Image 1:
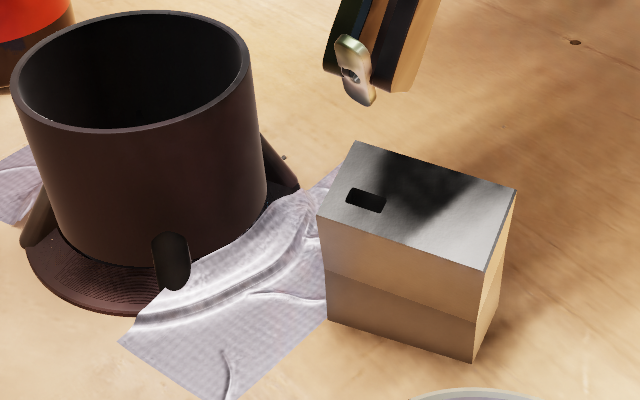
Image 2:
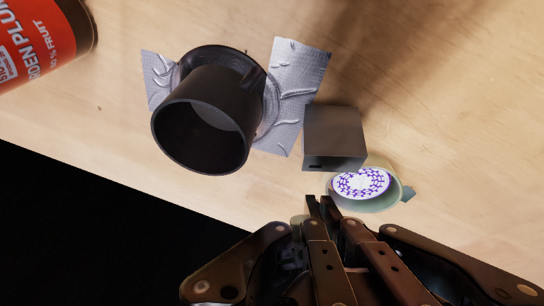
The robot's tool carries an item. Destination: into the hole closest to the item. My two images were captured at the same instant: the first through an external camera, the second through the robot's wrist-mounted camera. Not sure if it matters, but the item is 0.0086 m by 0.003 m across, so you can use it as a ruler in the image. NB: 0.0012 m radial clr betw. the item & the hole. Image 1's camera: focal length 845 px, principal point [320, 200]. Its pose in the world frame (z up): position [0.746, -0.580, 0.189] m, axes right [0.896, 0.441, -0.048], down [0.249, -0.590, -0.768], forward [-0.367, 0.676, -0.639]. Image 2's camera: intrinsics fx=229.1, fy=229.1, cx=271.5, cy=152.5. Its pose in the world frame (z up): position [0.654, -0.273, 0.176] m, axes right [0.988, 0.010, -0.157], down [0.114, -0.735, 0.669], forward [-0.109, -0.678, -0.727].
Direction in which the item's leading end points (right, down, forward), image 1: [0.14, 0.36, 0.92]
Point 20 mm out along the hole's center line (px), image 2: [316, 188]
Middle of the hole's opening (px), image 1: [366, 200]
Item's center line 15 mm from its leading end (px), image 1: [355, 69]
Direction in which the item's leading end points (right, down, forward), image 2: [0.02, -0.94, 0.33]
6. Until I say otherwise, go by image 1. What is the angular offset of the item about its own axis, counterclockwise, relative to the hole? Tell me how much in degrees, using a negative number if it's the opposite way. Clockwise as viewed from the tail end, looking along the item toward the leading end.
-14
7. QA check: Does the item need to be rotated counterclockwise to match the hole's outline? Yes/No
Yes
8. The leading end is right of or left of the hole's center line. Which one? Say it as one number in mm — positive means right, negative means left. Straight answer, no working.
0.6
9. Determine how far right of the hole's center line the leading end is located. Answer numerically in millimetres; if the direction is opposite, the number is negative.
0.6
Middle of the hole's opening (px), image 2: [315, 166]
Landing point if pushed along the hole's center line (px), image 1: [366, 173]
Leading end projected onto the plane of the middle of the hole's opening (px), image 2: [312, 161]
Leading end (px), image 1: [361, 99]
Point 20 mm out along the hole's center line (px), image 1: [363, 159]
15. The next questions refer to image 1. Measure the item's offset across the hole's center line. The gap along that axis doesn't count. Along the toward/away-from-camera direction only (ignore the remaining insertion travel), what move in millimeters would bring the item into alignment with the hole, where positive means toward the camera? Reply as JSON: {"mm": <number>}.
{"mm": 9.2}
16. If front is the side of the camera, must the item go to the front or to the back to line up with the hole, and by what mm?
To the front, 9.2 mm.
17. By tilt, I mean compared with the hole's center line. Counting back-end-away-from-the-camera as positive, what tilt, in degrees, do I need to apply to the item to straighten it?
11 degrees
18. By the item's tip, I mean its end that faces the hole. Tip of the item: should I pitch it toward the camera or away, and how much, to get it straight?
Toward, 11°
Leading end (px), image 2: [314, 200]
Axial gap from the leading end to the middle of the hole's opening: 33.4 mm
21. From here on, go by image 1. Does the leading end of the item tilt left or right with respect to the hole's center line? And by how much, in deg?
4° right
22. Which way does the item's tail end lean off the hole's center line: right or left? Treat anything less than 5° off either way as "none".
none
